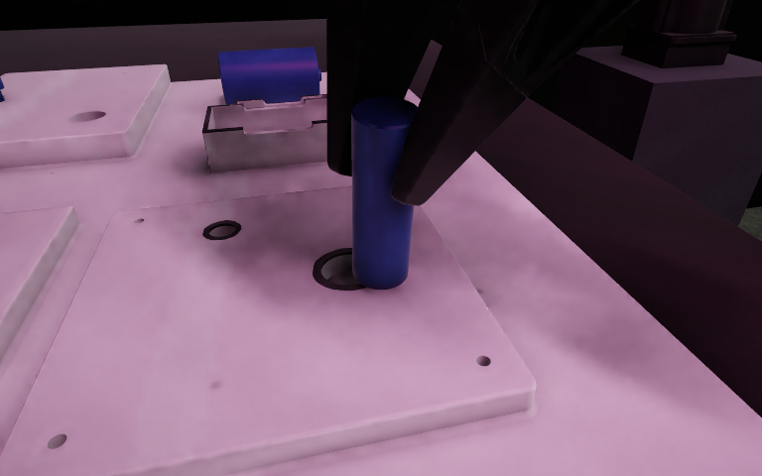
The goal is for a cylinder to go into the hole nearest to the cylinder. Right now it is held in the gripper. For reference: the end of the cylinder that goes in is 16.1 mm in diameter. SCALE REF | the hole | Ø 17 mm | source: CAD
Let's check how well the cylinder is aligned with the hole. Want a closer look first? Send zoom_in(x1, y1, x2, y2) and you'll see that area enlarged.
zoom_in(230, 80, 530, 380)
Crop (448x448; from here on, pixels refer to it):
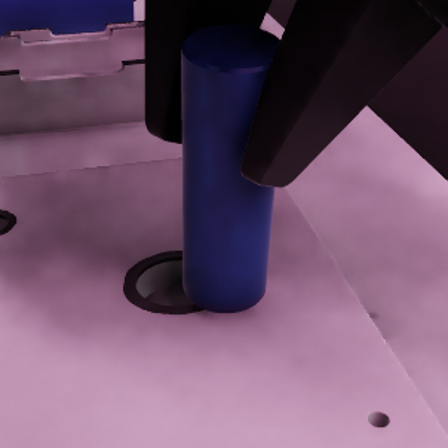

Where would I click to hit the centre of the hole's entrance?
(178, 280)

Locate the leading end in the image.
(224, 285)

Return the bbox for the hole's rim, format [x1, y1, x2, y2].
[135, 256, 221, 306]

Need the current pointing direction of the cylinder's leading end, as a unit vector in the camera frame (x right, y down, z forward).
[-0.03, 0.77, 0.64]

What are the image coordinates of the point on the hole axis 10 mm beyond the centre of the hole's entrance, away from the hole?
(176, 237)

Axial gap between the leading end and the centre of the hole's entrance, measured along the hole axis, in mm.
1.6 mm

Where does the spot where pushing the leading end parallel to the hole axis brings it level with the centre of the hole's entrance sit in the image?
(224, 292)

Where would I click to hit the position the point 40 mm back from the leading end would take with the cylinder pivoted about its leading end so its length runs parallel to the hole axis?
(222, 87)

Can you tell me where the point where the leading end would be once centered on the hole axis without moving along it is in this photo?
(178, 273)

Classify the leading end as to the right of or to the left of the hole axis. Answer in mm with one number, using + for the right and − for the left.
9.0

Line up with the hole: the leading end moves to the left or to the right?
left

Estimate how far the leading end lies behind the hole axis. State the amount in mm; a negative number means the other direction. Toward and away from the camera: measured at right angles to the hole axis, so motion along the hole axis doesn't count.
-4.6

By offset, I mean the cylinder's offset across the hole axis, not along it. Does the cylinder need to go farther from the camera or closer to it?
Farther from the camera, by 4.6 mm.

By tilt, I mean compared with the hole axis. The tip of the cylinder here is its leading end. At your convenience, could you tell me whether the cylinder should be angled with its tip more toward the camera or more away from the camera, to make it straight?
Toward

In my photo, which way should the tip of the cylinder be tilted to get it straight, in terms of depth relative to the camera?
Toward the camera

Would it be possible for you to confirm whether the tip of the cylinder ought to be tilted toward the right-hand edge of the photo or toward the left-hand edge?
It ought to be tilted toward the right-hand edge.

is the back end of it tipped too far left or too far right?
right
